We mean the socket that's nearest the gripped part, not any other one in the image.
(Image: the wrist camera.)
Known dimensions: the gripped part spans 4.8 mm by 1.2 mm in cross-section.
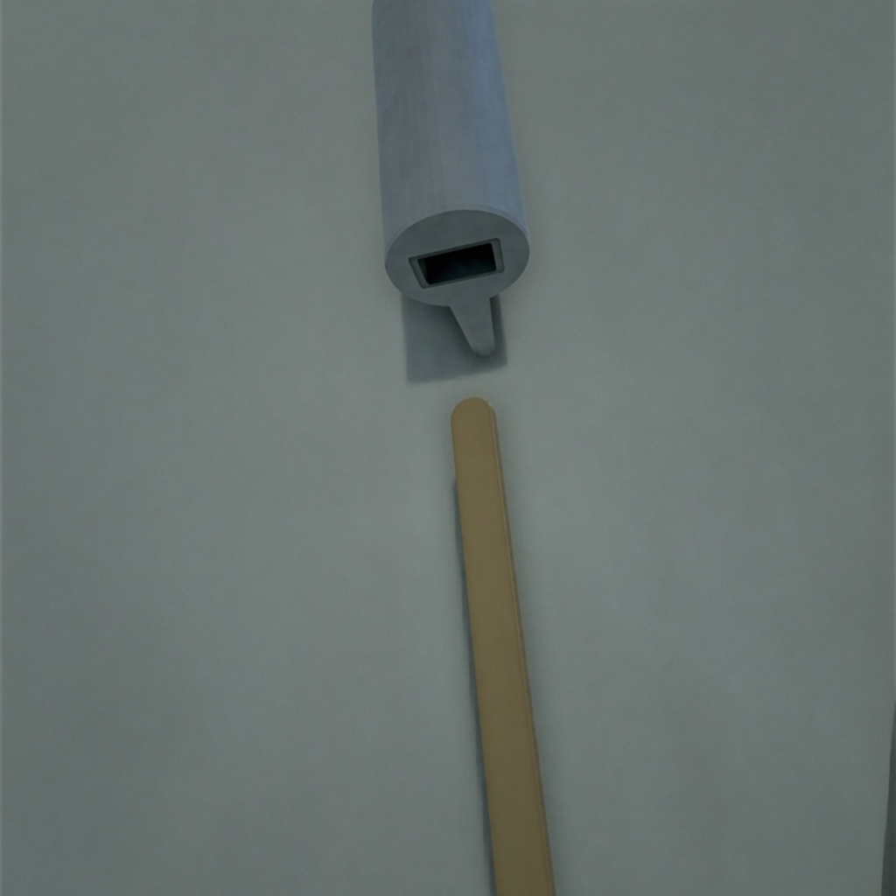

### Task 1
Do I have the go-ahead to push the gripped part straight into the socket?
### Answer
Not yet. Twist the gripped part 13° clockwise, as seen from its rear end. Then guide it straight in.
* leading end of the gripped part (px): (470, 399)
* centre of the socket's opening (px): (457, 265)
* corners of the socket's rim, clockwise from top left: (416, 259), (491, 242), (496, 270), (427, 285)
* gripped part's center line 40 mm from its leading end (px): (520, 843)
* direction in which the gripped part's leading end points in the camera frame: [-0.09, -0.96, 0.27]
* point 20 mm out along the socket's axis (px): (474, 425)
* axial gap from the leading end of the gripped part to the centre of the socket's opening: 17.0 mm
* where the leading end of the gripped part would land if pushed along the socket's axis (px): (456, 264)
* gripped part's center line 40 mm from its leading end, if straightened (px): (517, 844)
